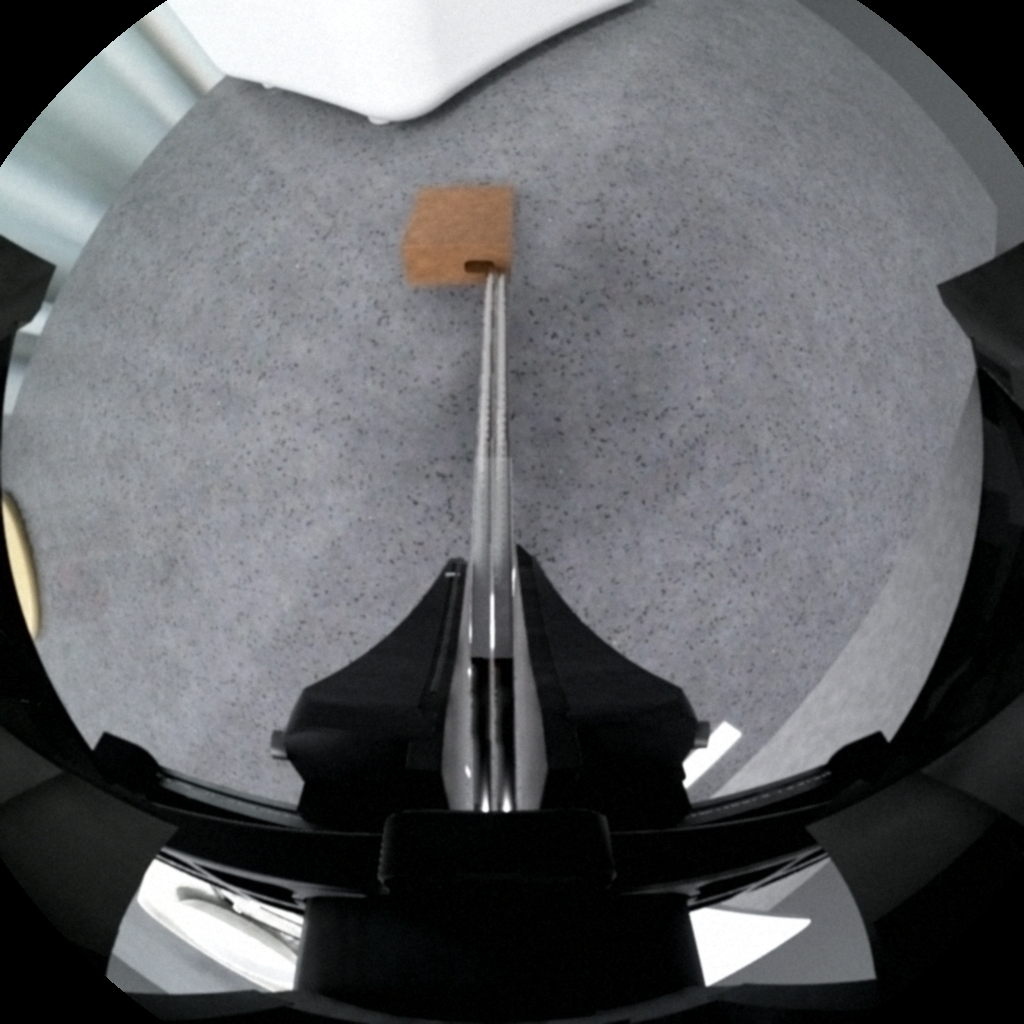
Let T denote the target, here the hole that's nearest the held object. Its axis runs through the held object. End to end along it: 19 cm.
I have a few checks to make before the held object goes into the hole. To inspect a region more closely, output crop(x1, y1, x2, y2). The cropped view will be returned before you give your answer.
crop(450, 250, 550, 350)
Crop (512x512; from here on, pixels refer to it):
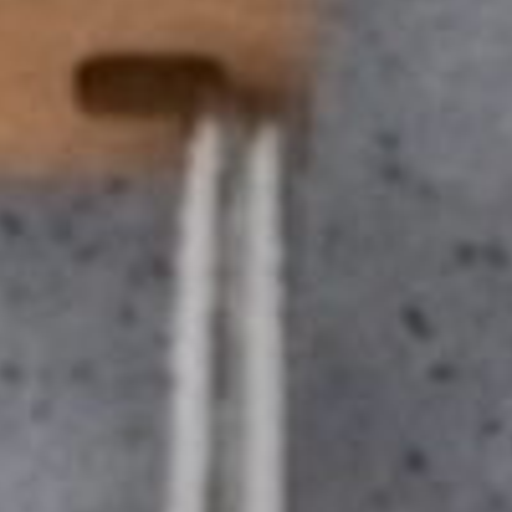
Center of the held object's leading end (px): (239, 97)
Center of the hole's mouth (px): (151, 86)
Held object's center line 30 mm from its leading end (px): (231, 415)
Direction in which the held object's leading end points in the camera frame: [0.00, -0.98, 0.18]
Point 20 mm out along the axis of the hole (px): (134, 259)
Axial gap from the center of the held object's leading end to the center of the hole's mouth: 1.6 mm
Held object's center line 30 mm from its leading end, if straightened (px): (224, 373)

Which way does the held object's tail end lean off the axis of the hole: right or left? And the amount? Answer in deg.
Right, 1 degree

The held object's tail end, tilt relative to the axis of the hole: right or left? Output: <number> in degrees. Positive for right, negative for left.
1

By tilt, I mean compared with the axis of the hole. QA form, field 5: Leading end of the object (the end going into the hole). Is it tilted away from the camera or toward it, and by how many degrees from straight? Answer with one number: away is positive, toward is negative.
-9°

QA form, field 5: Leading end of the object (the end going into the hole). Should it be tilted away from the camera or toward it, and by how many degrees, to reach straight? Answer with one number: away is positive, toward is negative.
9°
